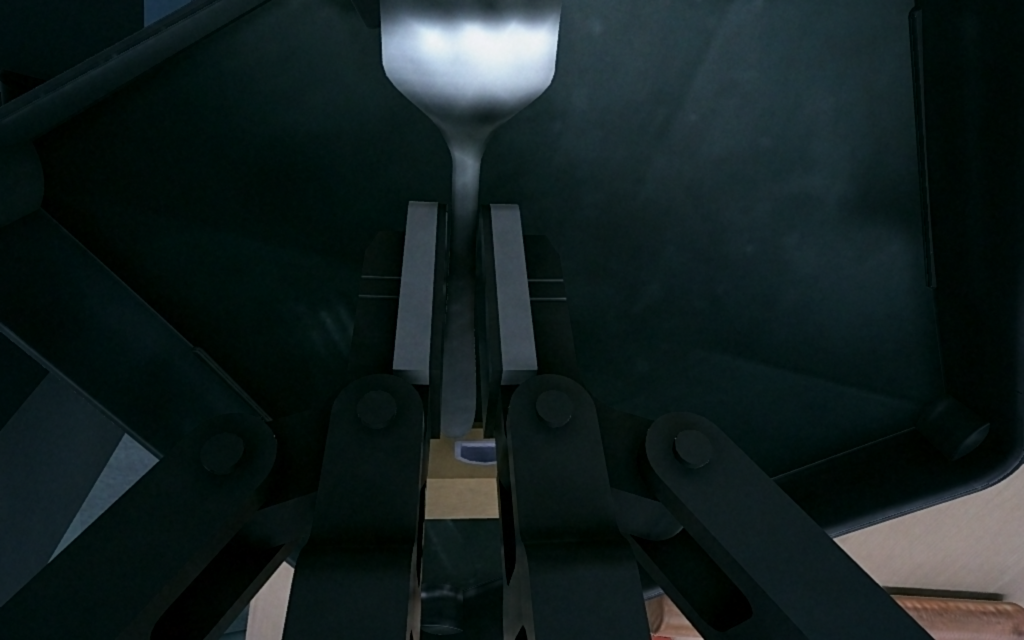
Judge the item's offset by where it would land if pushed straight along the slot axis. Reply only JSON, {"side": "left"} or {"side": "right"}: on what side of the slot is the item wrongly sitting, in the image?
{"side": "left"}
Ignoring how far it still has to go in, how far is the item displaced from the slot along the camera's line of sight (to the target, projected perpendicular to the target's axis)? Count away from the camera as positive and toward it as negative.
+2.8 mm
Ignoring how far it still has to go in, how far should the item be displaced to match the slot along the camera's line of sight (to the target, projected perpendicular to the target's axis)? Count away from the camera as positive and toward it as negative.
-2.8 mm
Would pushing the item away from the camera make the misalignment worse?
Yes
